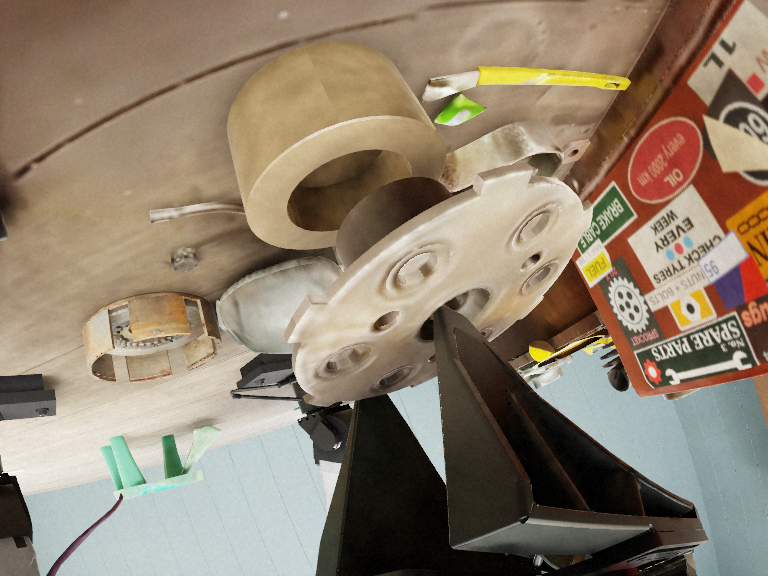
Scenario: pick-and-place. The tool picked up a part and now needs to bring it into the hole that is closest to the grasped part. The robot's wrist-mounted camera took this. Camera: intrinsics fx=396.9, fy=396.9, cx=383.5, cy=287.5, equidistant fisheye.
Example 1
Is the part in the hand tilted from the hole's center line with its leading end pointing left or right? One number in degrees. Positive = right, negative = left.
-8
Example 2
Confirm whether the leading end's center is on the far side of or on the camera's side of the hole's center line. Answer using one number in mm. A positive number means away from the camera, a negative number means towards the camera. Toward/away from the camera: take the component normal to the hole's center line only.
-0.3
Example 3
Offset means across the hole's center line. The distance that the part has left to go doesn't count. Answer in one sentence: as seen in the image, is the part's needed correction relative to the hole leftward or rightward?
Its needed correction is leftward.
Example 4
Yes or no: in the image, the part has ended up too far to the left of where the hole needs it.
No
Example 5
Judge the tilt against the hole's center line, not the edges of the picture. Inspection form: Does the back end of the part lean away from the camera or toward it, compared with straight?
The back end leans 12° toward the camera.
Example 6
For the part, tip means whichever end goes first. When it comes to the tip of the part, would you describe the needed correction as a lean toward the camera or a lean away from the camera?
Toward
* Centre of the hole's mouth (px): [351, 194]
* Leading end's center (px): [395, 226]
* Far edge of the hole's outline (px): [364, 221]
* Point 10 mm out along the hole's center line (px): [359, 214]
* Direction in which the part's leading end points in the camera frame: [-0.44, -0.75, 0.49]
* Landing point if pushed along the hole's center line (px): [375, 183]
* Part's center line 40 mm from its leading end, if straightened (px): [438, 324]
